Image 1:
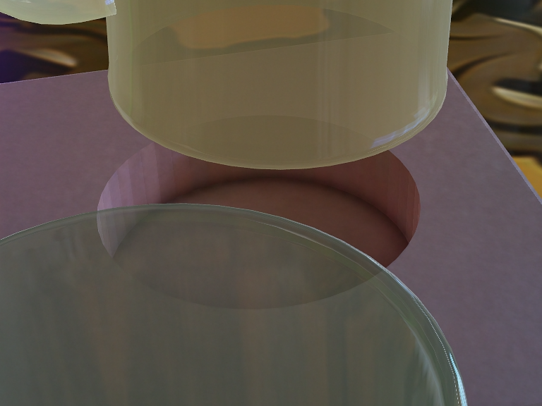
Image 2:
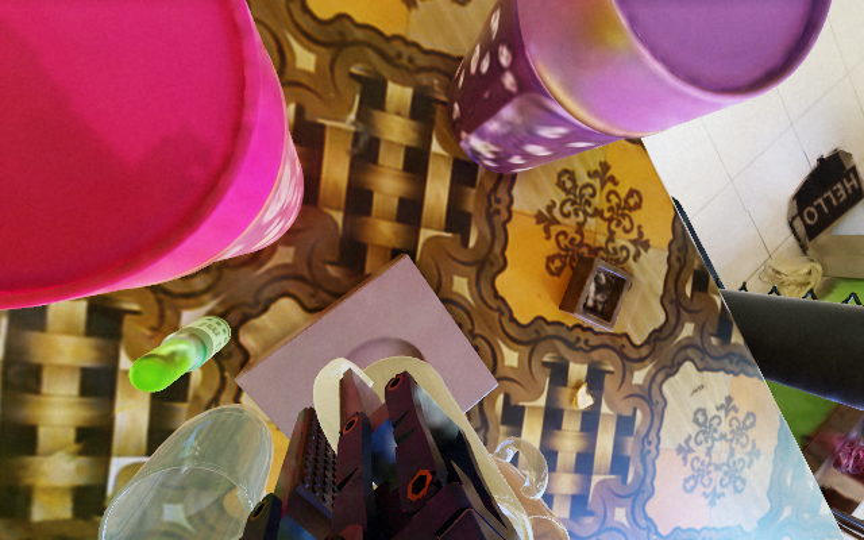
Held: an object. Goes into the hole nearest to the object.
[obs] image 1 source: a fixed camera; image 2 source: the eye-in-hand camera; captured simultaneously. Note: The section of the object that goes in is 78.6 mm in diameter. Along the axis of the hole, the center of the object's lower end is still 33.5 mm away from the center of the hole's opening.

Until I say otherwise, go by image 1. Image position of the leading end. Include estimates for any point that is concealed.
(277, 76)

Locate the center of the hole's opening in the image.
(258, 200)

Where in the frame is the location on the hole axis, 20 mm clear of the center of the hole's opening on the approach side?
(254, 133)

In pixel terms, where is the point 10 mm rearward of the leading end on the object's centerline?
(278, 38)

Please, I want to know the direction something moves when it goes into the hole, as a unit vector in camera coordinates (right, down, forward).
[0.03, 0.80, 0.60]

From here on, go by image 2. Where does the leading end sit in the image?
(396, 407)

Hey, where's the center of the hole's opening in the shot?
(383, 384)

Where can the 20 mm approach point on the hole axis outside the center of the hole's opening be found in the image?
(386, 395)

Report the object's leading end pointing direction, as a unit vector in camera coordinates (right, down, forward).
[-0.27, -0.11, 0.96]

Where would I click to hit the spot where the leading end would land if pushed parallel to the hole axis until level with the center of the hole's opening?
(390, 388)

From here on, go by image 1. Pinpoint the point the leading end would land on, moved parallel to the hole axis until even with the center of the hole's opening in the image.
(281, 191)

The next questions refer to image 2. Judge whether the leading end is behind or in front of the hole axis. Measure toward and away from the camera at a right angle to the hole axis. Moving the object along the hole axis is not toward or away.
behind

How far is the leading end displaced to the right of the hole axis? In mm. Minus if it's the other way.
4

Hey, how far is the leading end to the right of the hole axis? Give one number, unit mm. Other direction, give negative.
4

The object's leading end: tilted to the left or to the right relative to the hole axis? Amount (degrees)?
0.4 deg left

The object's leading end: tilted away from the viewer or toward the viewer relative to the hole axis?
toward

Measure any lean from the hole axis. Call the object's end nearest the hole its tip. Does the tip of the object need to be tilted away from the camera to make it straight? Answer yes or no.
yes
